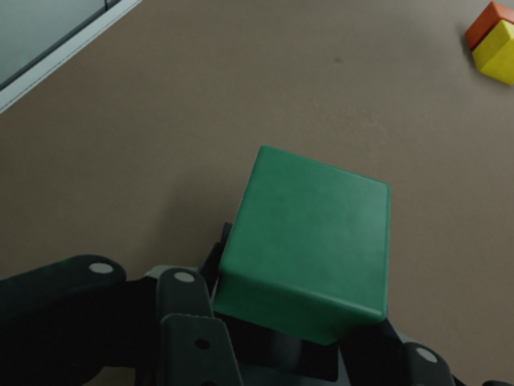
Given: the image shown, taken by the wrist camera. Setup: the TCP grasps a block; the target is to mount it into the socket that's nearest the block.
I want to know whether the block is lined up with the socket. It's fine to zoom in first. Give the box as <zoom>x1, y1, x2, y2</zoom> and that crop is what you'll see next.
<zoom>130, 66, 450, 386</zoom>
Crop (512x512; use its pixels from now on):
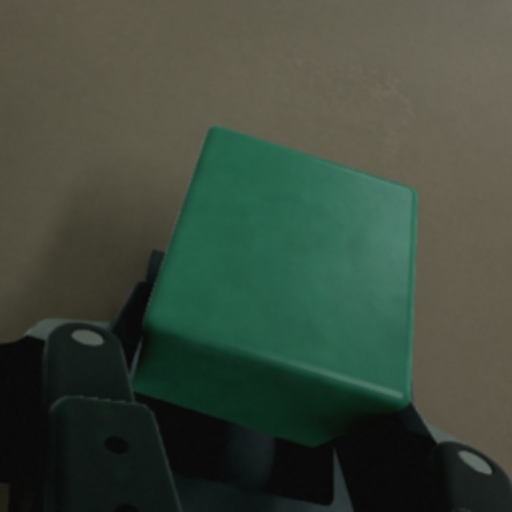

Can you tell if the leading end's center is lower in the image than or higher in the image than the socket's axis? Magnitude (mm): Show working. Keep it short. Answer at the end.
Leading end at (241, 328), socket at (251, 387)
Gap along the axis ≈ 10.3 mm
Pushed straight in, it lands at (229, 341)
Its miss has a component of 44.2 px toward the top of the picture
Scale that way ≈ 3.49 px/mm
Offset = 44.2 / 3.49 = 12.7 mm
Answer: higher, 12.7 mm

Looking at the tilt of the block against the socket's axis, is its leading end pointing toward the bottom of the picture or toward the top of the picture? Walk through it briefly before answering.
Leading end at (241, 328)
30 mm back along its center line: (271, 285)
If it were straight, that would be at (284, 282)
The difference has a component of 4.8 px toward the bottom of the picture
At about 3.96 px/mm, that's 4.8 / 3.96 = 1.2 mm
Its tail end leans asin(1.2 / 30) = 2° that way, so its leading end points toward the top of the picture
Answer: up

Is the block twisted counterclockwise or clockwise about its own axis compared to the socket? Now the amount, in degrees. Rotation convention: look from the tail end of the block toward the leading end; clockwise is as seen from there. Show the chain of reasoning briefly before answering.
Across its leading end, its midline runs from (156, 301) to (327, 356)
Matched to the socket, that would run from (154, 309) to (327, 348)
So it's rolled about 5° clockwise
Answer: clockwise, 5°

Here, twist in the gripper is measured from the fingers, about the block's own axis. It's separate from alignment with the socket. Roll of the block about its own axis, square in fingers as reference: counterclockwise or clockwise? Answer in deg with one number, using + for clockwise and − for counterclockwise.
0

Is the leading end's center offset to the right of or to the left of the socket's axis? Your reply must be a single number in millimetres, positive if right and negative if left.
-5.9

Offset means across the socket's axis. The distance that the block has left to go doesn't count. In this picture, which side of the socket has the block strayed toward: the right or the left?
It has strayed toward the left.
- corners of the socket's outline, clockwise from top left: (180, 284), (333, 326), (333, 507), (145, 465)
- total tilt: 7°
